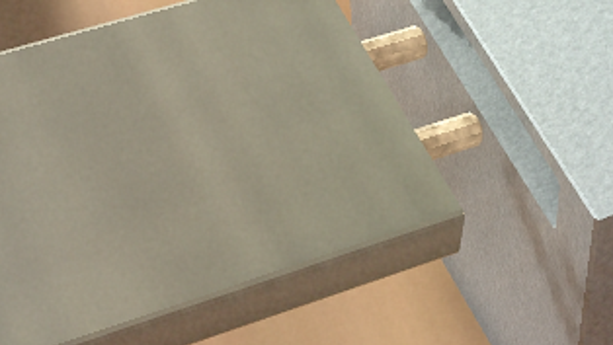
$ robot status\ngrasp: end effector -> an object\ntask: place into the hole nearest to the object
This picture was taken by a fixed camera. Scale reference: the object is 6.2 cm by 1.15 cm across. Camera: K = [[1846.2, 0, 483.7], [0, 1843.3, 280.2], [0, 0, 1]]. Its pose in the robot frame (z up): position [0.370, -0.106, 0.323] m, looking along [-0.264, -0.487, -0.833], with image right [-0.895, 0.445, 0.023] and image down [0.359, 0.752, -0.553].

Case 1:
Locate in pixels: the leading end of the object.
(449, 83)
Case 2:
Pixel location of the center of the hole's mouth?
(474, 76)
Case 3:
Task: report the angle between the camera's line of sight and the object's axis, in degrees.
69
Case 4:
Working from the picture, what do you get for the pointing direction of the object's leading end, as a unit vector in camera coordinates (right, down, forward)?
[0.89, -0.31, 0.34]
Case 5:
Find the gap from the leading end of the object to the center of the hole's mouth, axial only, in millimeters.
6
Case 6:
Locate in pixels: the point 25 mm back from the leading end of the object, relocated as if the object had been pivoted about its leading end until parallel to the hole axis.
(319, 131)
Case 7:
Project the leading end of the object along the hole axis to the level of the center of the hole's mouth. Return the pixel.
(479, 72)
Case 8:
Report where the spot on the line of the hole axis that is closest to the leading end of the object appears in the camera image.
(444, 86)
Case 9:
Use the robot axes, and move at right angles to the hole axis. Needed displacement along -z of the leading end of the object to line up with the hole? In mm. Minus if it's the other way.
3
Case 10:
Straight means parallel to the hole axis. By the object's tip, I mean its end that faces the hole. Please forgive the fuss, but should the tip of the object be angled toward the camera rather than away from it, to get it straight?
Yes
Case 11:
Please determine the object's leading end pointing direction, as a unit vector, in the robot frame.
[-1.00, -0.01, -0.09]
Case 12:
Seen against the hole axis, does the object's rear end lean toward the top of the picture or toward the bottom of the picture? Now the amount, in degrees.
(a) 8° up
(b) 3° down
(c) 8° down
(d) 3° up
d
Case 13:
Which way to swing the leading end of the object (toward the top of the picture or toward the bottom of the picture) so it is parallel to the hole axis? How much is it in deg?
3° up
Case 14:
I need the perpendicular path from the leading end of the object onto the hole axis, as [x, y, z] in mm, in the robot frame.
[0.0, -1.8, -2.9]
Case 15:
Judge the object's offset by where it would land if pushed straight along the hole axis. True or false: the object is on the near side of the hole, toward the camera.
True
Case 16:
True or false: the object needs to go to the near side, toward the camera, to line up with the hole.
False
